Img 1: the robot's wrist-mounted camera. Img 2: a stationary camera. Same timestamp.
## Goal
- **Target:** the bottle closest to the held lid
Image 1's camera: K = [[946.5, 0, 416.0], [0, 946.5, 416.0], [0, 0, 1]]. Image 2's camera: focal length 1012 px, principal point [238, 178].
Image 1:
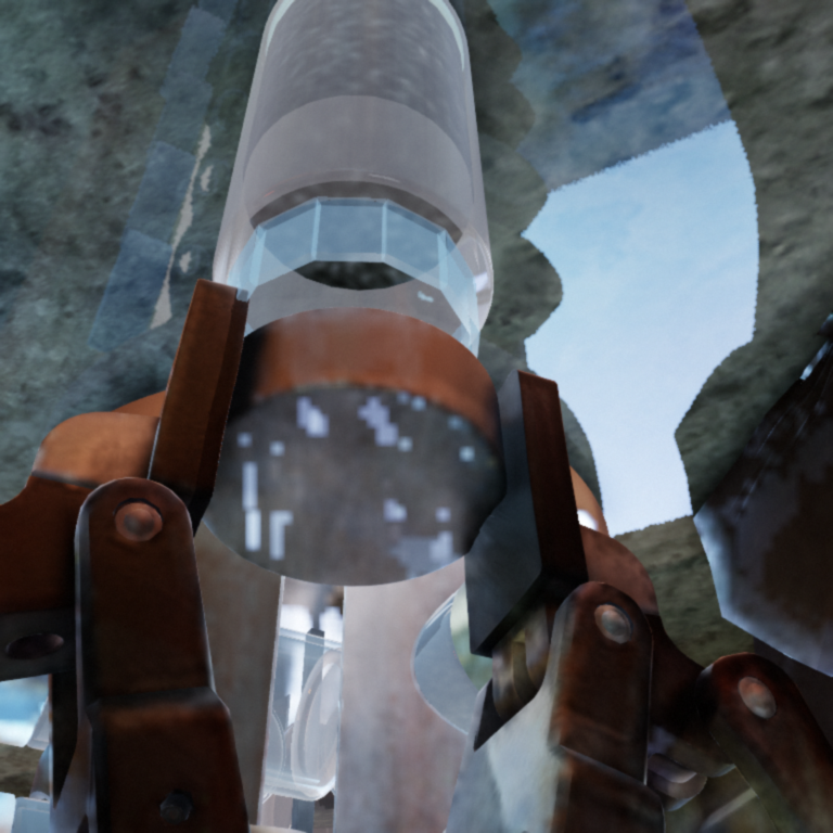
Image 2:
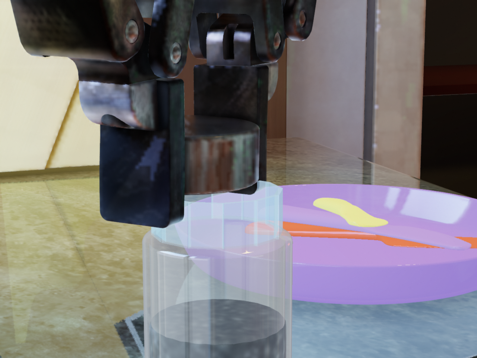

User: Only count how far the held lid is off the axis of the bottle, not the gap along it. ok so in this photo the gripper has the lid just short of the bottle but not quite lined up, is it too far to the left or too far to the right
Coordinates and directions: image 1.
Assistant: too far to the right
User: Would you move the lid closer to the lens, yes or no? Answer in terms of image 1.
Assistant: Yes
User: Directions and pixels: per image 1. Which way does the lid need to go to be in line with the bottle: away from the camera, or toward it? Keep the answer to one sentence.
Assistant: It needs to go toward the camera.
